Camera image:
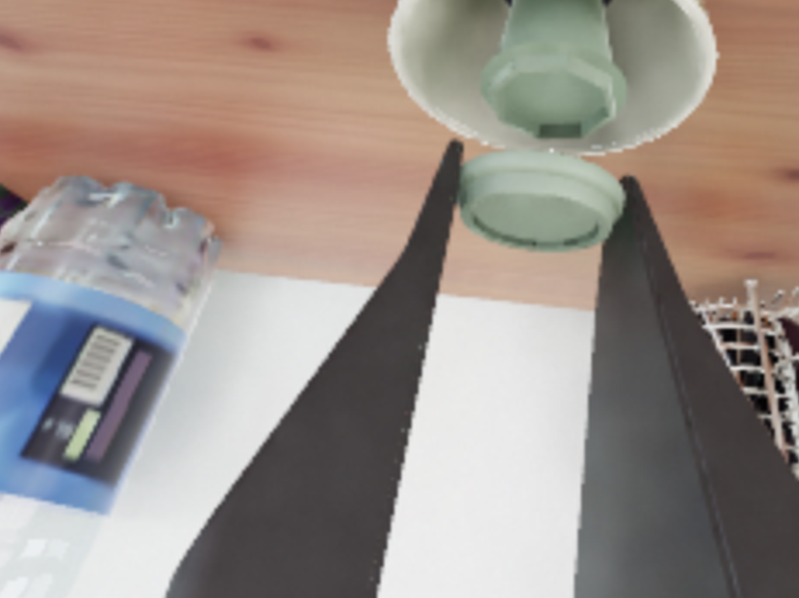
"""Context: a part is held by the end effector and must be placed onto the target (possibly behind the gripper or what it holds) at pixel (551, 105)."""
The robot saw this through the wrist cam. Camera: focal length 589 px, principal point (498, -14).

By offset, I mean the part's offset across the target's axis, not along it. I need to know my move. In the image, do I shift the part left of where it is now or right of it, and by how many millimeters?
Right of it, 1.9 mm

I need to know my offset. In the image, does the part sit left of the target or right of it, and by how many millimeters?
Left of it, 1.9 mm

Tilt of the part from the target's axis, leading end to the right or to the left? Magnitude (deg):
0°

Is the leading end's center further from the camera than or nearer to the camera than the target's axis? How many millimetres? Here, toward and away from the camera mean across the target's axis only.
0.7 mm further

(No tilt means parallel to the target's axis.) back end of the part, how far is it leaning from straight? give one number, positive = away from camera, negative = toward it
+4°

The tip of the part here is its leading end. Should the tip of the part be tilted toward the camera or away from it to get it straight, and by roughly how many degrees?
Away from the camera, 4°

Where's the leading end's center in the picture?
(536, 190)

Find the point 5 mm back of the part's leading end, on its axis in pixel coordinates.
(535, 214)

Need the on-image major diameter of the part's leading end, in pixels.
172

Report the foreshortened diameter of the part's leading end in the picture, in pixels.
74

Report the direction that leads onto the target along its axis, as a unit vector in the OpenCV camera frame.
[0.11, -0.68, 0.73]

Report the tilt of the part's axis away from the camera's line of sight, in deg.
66

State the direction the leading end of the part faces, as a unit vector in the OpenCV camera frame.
[0.11, -0.73, 0.68]

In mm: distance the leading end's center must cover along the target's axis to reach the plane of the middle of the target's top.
21.5 mm

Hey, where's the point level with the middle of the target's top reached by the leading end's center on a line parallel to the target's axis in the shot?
(542, 106)

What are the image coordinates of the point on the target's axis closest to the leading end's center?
(546, 190)

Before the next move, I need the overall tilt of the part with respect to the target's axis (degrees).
4
